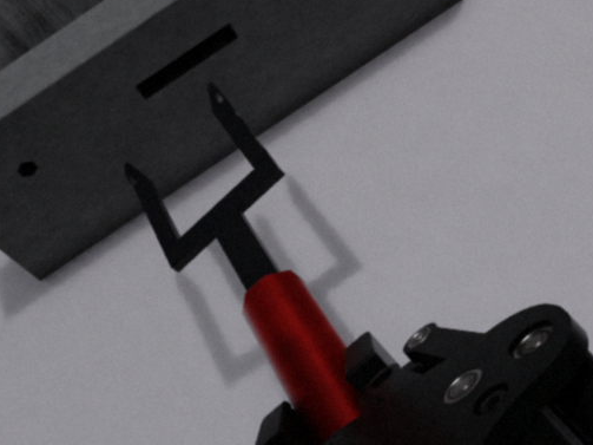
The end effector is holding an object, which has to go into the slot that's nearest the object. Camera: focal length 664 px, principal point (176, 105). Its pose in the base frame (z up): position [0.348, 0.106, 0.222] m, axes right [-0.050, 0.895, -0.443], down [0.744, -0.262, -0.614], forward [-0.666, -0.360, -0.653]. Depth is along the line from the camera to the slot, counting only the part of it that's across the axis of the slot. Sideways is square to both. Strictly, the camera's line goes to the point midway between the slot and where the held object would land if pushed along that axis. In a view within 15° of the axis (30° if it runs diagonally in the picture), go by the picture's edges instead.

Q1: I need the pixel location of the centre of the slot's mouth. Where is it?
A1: (187, 61)
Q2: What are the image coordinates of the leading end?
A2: (169, 126)
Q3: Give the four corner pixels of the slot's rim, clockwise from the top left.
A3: (134, 86), (230, 22), (238, 37), (145, 100)
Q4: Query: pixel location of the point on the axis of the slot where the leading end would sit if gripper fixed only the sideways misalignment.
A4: (216, 104)
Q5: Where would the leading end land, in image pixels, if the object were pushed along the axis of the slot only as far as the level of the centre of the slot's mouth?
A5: (144, 82)
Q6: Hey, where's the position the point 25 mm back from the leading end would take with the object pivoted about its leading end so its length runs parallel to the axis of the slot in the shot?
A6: (195, 170)
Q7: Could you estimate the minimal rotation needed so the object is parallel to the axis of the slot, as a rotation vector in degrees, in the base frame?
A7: [-2, 3, -1]
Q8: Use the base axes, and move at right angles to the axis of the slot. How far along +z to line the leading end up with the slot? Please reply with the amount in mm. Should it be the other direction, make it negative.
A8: -3.7
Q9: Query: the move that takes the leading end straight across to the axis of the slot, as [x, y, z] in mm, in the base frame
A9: [-8.0, 16.7, -3.7]
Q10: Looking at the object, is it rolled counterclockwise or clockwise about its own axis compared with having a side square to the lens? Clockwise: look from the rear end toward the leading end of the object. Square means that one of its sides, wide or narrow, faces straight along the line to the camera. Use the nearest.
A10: counterclockwise
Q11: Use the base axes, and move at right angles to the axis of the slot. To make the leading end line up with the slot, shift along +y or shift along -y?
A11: +y
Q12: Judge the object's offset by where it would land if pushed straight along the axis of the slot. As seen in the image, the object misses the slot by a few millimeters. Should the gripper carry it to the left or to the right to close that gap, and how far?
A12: To the right, 18.6 mm
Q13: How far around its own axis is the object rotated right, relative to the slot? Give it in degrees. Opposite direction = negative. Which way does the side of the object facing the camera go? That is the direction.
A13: -12
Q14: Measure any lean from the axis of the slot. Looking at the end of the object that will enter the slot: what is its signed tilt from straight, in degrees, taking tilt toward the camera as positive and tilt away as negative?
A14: -4°
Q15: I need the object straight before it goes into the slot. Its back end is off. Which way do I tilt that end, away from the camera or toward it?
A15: Away from the camera.
